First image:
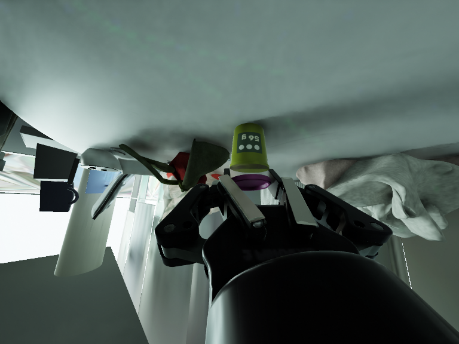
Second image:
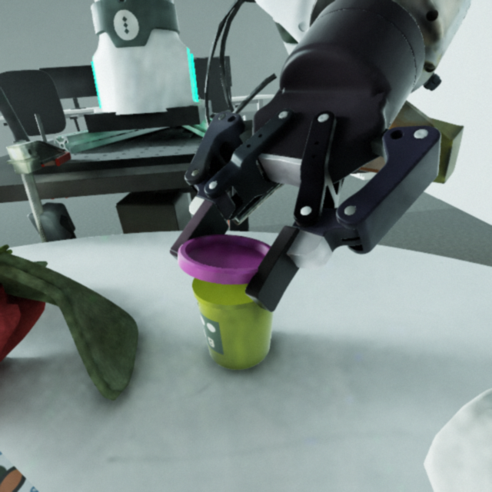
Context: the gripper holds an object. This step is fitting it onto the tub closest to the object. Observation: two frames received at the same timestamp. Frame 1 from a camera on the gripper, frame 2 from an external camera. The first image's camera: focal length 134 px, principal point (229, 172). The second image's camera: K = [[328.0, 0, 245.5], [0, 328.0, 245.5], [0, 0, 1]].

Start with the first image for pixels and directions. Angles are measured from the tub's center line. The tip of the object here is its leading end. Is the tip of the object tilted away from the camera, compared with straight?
Yes
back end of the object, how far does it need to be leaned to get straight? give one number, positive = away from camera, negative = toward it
+9°
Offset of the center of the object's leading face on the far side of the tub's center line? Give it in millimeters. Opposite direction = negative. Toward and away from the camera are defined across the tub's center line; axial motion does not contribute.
5.8
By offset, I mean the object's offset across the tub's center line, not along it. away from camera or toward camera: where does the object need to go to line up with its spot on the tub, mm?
toward camera, 5.8 mm
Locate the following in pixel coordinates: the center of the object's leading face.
(249, 181)
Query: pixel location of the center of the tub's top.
(249, 168)
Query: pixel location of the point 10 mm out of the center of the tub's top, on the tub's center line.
(248, 177)
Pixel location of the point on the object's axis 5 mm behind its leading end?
(249, 185)
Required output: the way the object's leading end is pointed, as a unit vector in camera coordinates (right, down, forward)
[0.00, -0.93, 0.37]
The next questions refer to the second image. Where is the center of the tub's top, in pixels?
(235, 279)
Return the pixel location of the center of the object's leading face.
(228, 261)
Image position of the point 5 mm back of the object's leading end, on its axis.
(228, 252)
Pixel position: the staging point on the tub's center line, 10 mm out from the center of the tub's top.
(233, 263)
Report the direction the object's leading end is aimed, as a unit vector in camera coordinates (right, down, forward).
[-0.08, 0.93, 0.35]
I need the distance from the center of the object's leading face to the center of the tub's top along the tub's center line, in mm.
13.9
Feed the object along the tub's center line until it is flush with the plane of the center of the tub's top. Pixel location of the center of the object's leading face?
(230, 284)
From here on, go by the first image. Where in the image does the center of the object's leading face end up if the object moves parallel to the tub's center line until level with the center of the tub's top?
(249, 169)
